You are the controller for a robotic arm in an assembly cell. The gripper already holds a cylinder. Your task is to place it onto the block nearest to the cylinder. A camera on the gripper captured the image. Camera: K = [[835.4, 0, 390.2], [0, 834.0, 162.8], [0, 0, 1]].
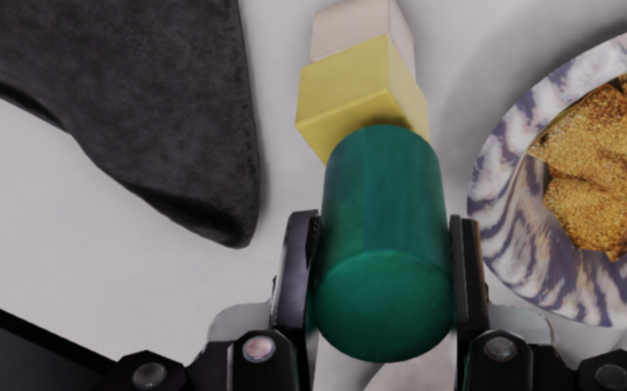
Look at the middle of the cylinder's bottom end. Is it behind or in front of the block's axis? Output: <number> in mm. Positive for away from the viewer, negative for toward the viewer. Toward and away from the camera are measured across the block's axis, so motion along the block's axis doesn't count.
-4.6

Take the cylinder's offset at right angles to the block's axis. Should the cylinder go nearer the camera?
No

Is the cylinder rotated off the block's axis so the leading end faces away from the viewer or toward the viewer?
Away

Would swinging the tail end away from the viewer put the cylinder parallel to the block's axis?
Yes

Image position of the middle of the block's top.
(364,143)

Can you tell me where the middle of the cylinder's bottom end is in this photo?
(382,174)

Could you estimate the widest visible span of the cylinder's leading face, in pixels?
115

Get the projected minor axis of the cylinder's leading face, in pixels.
98

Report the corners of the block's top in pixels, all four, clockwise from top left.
(293,124), (388,89), (432,162), (342,192)

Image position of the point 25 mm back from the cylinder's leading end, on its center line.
(382,226)

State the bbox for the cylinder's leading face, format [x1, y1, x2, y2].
[325, 123, 440, 222]

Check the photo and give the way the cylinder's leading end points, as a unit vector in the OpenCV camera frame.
[0.00, -0.49, 0.87]

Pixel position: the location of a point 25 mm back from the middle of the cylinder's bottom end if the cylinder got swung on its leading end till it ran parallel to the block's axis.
(381,245)

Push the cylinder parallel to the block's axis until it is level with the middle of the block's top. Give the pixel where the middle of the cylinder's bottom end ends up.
(384,132)
